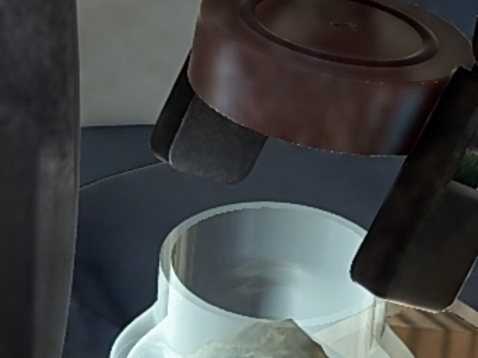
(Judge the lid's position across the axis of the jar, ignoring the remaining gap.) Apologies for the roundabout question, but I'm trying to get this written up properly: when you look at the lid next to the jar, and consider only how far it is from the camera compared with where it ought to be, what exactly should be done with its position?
Move it closer to the camera
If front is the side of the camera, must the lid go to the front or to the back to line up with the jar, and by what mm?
To the front, 2 mm.
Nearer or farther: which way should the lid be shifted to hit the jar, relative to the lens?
Nearer
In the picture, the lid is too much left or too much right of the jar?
Too much right
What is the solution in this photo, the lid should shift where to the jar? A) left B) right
A
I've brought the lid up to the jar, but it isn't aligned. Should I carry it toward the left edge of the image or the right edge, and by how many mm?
The left edge, 5 mm
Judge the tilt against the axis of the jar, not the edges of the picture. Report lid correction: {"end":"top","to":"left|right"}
{"end":"top","to":"left"}
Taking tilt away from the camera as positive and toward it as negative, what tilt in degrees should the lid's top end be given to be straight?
-8°
